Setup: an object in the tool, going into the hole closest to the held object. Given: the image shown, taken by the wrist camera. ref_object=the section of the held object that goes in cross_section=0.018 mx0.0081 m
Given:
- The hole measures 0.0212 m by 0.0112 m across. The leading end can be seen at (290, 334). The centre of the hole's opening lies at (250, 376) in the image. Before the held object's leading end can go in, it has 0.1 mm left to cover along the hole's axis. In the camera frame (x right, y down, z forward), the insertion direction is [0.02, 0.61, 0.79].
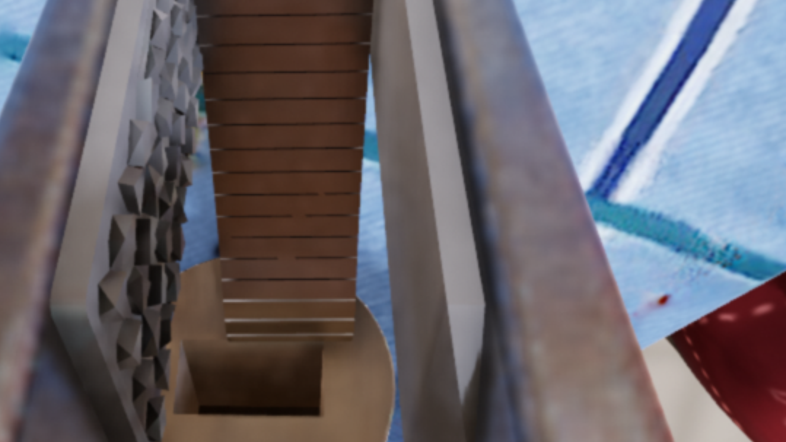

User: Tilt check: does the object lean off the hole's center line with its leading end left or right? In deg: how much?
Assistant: 1 deg left
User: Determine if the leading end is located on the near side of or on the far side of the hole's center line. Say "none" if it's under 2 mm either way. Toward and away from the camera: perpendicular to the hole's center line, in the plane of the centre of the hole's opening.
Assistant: Far side
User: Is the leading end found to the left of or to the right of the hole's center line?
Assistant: Right
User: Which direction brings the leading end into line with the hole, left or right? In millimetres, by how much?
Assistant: 6 mm left
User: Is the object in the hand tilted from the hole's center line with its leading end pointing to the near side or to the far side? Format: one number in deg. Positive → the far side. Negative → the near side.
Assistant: -13
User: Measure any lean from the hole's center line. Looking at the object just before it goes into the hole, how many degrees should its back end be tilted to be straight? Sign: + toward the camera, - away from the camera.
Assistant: +13°
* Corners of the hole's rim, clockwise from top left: (180, 339), (323, 341), (324, 416), (172, 414)
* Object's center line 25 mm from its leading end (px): (287, 210)
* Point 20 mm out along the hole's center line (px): (242, 313)
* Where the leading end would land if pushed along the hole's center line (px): (290, 334)
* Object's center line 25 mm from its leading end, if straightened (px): (288, 246)
